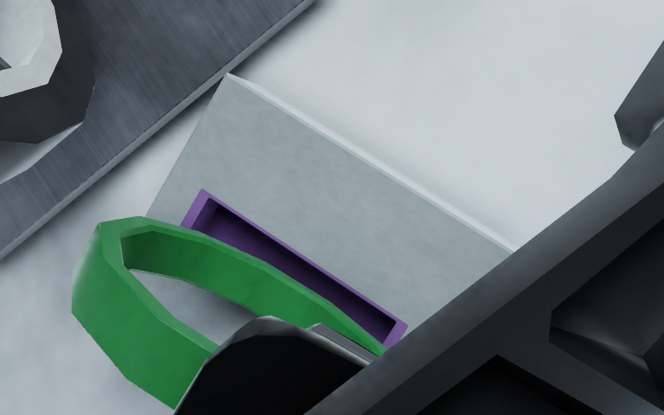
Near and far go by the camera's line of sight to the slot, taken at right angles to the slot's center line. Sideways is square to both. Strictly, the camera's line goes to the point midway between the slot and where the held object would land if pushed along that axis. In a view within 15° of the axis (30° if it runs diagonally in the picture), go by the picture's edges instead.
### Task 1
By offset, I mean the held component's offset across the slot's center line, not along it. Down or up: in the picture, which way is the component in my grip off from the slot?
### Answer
down

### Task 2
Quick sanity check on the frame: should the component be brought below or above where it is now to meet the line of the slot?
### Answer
Above

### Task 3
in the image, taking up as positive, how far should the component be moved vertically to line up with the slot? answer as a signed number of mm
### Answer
+4.2 mm

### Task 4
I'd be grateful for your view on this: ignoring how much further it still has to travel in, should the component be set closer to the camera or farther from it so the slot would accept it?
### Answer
farther

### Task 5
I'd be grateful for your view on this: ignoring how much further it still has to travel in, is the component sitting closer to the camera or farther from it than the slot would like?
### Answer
closer

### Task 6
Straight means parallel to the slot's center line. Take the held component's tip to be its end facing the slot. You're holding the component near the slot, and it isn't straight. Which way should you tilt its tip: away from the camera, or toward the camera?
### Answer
toward

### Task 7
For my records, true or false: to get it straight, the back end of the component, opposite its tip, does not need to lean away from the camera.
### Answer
False

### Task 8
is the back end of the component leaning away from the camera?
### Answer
no

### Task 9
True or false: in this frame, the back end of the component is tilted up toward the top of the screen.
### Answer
False

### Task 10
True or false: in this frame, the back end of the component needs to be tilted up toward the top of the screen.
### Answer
True
